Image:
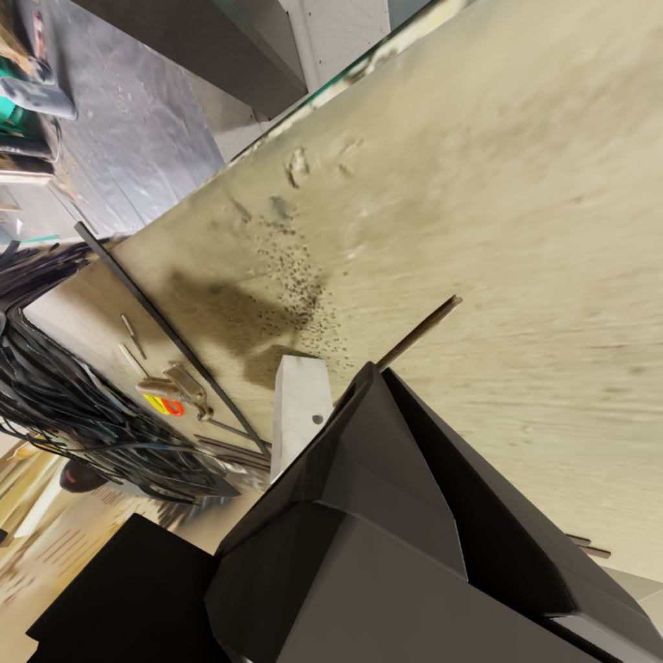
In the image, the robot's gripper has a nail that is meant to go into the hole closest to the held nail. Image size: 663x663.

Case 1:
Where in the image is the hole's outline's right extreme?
x=323, y=419
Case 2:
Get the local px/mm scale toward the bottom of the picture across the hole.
1.3
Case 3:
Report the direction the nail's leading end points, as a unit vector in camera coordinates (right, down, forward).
[-0.42, 0.63, 0.65]
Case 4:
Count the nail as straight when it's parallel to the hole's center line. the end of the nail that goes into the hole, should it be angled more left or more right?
right
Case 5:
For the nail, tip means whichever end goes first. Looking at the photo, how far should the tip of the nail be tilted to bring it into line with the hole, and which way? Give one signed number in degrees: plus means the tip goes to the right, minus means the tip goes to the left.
3°
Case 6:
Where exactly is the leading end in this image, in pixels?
x=335, y=405
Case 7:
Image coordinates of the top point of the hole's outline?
x=318, y=412
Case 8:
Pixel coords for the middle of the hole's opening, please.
x=317, y=418
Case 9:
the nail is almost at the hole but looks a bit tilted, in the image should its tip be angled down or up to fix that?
its tip should be angled down.
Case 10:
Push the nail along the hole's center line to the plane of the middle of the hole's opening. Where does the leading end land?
x=319, y=424
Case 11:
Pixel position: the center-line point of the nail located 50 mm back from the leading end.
x=379, y=366
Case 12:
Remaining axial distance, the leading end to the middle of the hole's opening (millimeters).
31.5 mm
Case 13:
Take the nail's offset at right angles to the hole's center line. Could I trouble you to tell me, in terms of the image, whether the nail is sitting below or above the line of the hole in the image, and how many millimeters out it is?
Below, 4.2 mm
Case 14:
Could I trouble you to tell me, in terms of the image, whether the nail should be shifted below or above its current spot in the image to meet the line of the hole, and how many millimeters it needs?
Above, 4.2 mm
